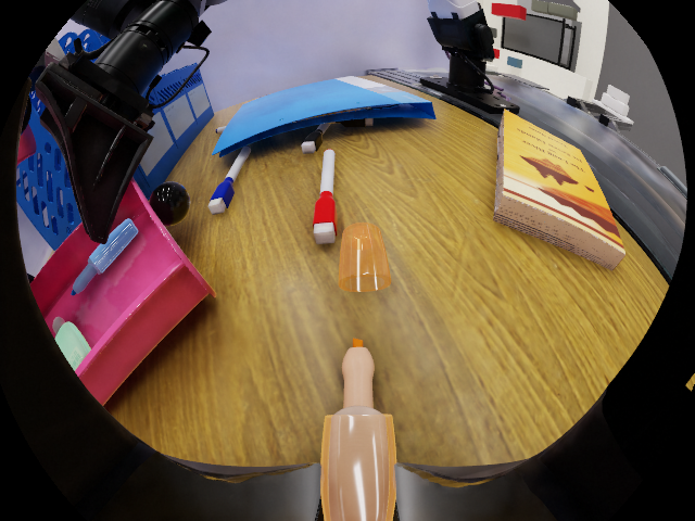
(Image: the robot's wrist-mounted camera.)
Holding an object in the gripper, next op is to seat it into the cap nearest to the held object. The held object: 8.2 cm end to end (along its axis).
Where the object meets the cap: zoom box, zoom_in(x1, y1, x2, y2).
zoom_in(200, 240, 420, 460)
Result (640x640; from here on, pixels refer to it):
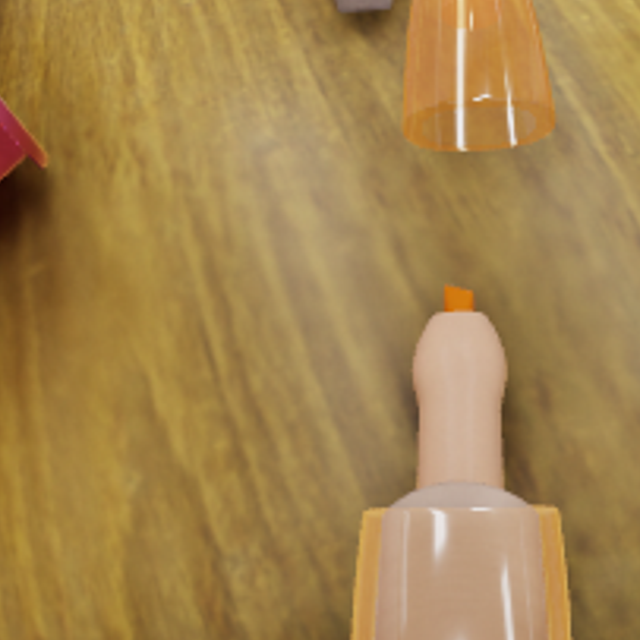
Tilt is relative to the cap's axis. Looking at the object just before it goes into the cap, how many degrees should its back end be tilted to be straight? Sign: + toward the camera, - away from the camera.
-2°
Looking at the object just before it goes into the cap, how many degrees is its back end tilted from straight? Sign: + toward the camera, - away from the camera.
+2°
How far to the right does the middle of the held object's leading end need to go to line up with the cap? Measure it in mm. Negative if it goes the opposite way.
+4.3
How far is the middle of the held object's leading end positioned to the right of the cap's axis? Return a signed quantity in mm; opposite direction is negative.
-4.3
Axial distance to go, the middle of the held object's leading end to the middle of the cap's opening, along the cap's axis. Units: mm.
26.3 mm
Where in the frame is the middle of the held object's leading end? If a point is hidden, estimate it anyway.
(458,285)
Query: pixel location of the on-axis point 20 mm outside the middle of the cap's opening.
(485,238)
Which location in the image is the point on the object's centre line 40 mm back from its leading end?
(461,560)
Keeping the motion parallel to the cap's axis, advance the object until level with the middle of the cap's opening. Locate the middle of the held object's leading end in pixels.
(452,136)
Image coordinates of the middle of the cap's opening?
(478,126)
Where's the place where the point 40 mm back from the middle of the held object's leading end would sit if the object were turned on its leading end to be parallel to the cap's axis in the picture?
(466,560)
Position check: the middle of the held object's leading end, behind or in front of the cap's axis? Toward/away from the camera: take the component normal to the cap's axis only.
behind
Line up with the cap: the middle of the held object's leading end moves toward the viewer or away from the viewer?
toward
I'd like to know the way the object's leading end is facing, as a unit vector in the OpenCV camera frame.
[0.01, -0.76, 0.66]
